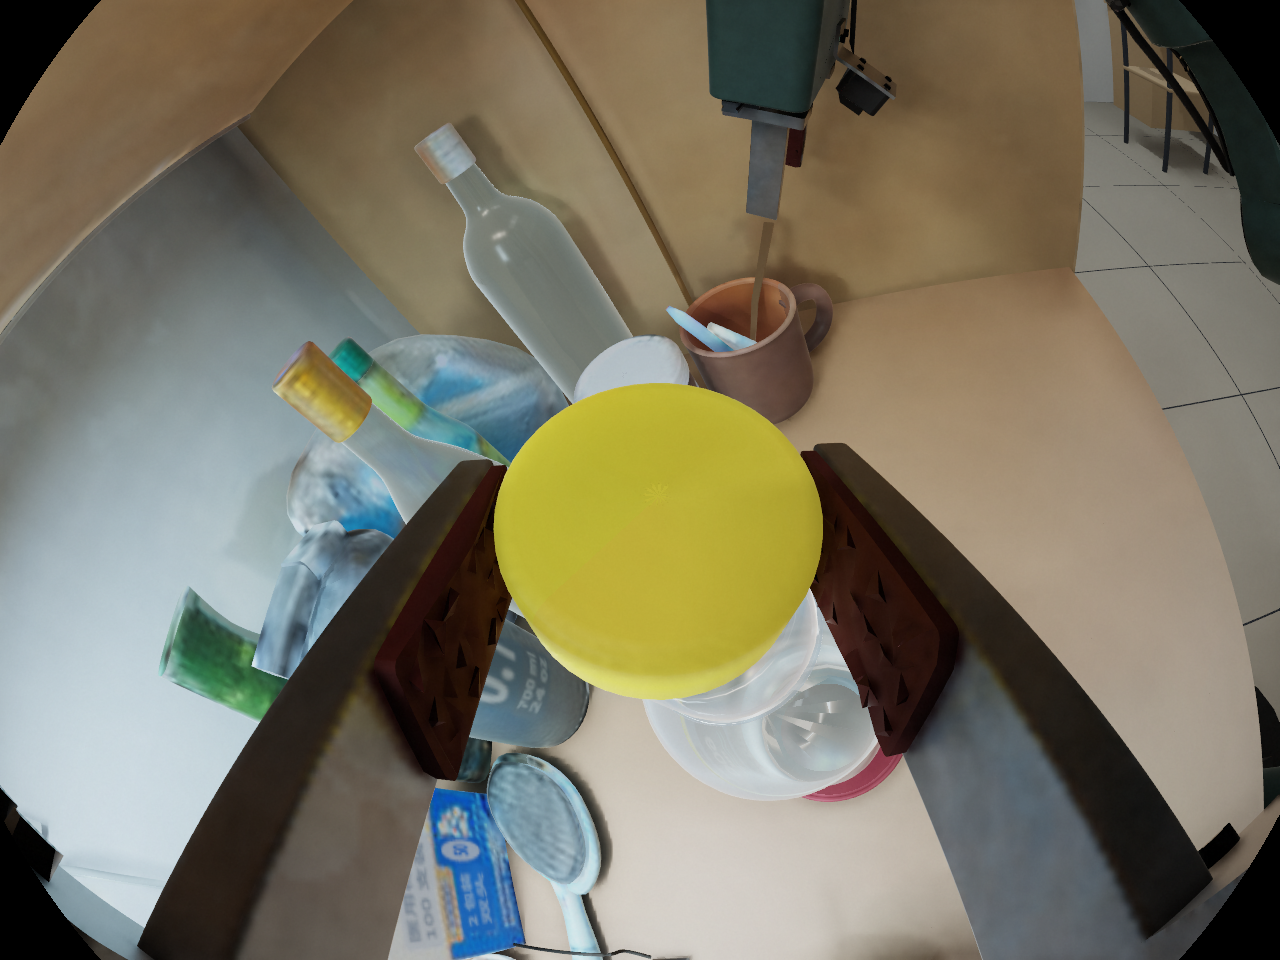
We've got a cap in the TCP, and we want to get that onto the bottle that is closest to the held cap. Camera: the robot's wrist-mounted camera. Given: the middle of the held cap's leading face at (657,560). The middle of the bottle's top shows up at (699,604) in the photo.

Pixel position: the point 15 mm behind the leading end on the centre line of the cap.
(658,506)
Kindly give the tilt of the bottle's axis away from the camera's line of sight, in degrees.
28°
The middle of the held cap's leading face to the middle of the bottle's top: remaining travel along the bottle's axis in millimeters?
17.4 mm
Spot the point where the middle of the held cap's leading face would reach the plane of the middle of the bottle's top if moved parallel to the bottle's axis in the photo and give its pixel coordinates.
(697,600)
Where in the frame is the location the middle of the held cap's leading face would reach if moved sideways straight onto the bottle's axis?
(660,564)
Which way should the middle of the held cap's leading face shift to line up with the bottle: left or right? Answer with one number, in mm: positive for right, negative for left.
0.3
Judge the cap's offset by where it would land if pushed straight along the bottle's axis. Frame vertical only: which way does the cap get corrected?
Toward the bottom
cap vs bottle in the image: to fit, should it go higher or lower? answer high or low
low
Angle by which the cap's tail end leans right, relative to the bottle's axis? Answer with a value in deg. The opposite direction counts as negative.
24
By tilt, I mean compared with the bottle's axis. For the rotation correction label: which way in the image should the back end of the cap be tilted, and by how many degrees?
Left, 24°
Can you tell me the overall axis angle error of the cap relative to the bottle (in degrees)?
24°
